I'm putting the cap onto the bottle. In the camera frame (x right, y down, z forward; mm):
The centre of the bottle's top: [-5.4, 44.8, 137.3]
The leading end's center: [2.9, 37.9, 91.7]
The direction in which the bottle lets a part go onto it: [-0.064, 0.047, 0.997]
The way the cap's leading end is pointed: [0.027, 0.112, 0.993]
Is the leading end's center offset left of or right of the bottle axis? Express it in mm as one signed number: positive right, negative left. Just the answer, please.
5
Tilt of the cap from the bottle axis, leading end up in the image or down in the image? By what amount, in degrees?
4 degrees down
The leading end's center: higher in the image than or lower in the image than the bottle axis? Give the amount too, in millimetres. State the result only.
5 mm higher
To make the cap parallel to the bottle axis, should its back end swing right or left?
right
